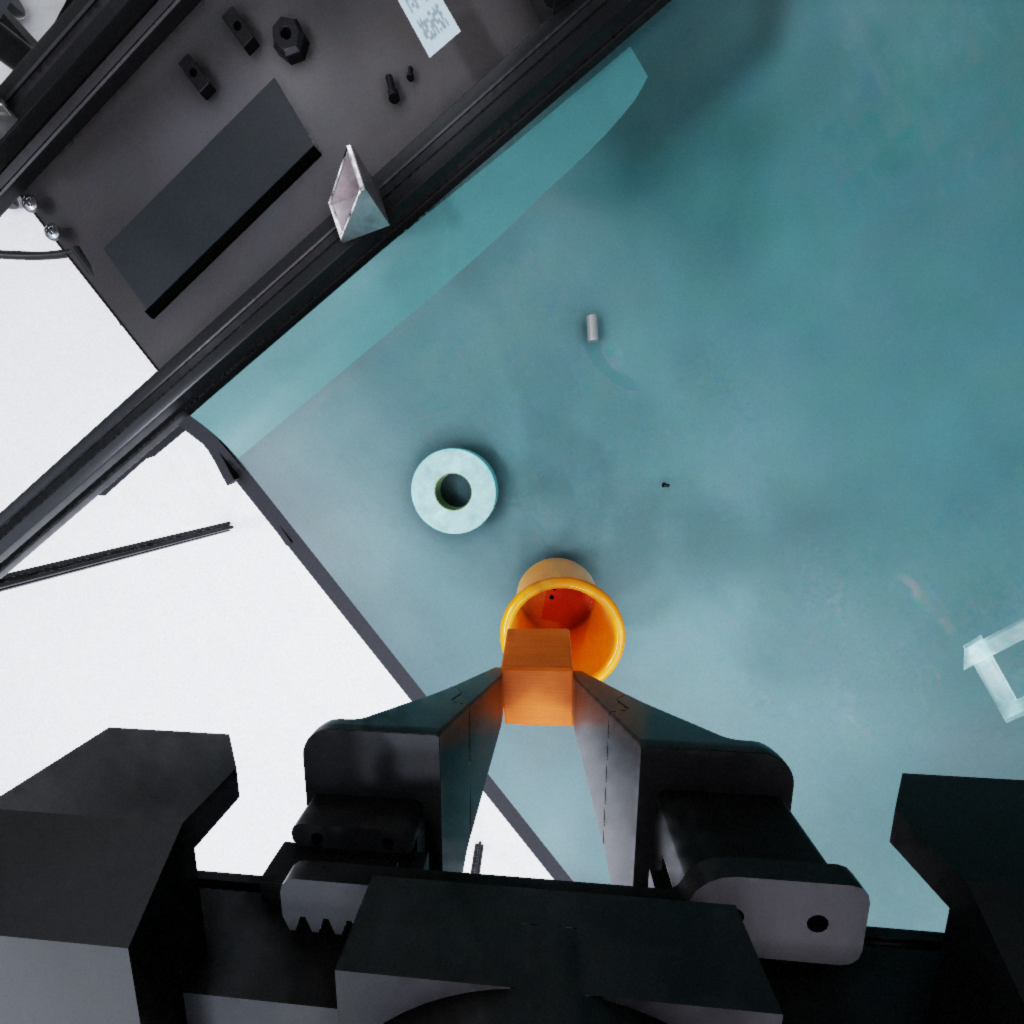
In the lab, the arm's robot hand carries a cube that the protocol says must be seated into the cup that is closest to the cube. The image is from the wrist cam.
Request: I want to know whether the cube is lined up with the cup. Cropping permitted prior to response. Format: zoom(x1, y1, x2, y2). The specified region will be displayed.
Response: zoom(440, 500, 680, 740)
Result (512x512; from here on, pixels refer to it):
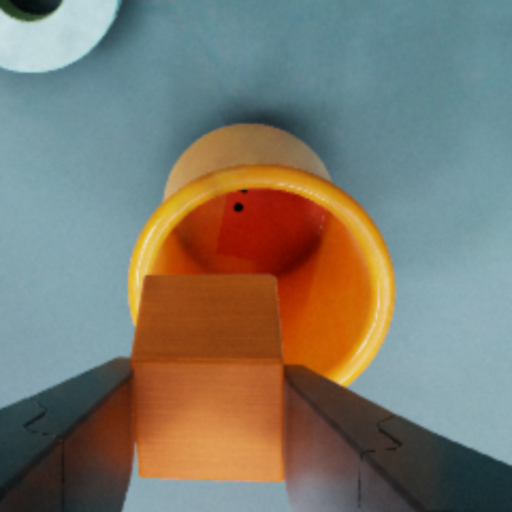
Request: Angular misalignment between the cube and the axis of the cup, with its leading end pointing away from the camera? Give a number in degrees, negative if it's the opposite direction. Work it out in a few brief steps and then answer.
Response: If it were straight, the cube would be seen about 29° from end-on
It's seen about 37° from end-on
Its tail end leans 37 - 29 = 8° away from the camera, so its leading end points toward the camera
Answer: -8
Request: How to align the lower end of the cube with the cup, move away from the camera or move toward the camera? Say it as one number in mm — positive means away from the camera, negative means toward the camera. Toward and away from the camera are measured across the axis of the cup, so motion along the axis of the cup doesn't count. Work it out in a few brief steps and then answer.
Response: Leading end at (211, 328), cup at (260, 295)
Gap along the axis ≈ 22.8 mm
Pushed straight in, it lands at (211, 275)
Its miss has a component of 22.1 px toward the camera
Scale that way ≈ 4.19 px/mm
Offset = 22.1 / 4.19 = 5.3 mm
Answer: 5.3
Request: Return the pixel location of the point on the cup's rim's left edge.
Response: (147, 300)
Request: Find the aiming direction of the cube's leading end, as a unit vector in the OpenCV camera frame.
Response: [0.09, -0.30, 0.95]
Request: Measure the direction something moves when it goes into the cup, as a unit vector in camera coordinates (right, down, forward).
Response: [0.06, -0.16, 0.99]
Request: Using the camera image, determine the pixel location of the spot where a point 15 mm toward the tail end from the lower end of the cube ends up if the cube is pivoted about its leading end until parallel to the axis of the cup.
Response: (211, 370)
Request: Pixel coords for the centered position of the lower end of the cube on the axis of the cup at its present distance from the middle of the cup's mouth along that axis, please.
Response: (267, 350)
